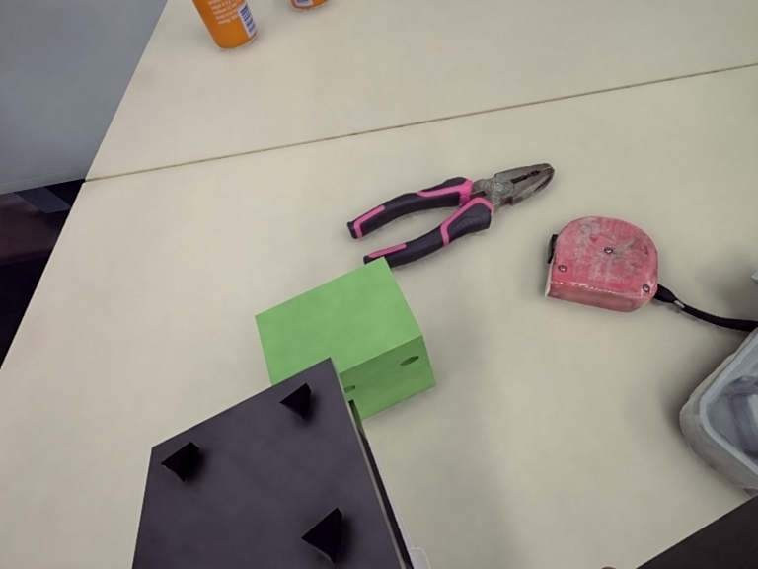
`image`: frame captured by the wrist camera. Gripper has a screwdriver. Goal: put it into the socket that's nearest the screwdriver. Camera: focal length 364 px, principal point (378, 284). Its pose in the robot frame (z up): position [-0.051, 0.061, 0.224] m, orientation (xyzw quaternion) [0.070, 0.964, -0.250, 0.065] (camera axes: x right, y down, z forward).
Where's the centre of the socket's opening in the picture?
(346, 390)
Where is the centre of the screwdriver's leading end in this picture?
(349, 400)
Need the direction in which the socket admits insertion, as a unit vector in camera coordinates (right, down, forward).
[-0.37, -0.78, 0.50]
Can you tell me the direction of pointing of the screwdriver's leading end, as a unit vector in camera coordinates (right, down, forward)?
[-0.34, -0.53, 0.78]
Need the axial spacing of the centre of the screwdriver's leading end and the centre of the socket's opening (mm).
4.8 mm
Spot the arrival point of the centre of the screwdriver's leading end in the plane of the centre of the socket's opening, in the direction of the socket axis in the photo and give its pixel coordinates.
(346, 390)
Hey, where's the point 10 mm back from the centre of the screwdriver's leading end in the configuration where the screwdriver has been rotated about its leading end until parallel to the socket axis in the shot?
(357, 423)
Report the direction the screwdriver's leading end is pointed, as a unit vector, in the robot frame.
[0.31, -0.87, -0.37]
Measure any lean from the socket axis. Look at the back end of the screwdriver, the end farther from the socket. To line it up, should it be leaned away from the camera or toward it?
Away
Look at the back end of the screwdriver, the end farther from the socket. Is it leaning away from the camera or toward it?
Toward it
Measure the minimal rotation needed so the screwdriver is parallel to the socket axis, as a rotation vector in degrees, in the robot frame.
[-21, -6, -3]
